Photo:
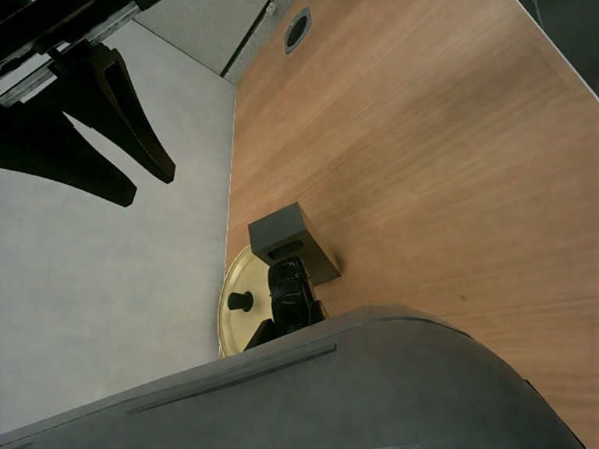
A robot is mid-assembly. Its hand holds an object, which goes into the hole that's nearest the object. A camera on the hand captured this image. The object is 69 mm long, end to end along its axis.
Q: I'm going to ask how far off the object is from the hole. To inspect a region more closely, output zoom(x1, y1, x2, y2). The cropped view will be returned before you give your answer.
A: zoom(210, 220, 340, 350)
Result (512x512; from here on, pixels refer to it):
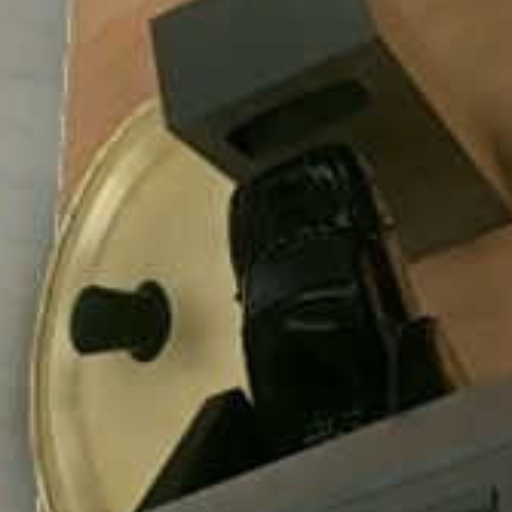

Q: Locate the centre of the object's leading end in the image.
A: [290, 162]

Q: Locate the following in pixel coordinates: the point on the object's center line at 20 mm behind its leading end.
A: [315, 260]

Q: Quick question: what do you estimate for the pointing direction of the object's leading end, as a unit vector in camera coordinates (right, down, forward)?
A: [-0.25, -0.78, 0.58]

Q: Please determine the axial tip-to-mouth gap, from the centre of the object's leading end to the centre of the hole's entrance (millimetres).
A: 8.9

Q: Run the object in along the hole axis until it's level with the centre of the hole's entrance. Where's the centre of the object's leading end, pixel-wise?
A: [280, 122]

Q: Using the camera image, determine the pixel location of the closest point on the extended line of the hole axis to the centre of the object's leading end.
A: [308, 157]

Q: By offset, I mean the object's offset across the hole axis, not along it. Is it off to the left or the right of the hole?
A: left

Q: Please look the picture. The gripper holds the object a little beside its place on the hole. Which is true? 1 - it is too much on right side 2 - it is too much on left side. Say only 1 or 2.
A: 2

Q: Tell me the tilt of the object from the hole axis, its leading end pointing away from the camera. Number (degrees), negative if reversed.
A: -1
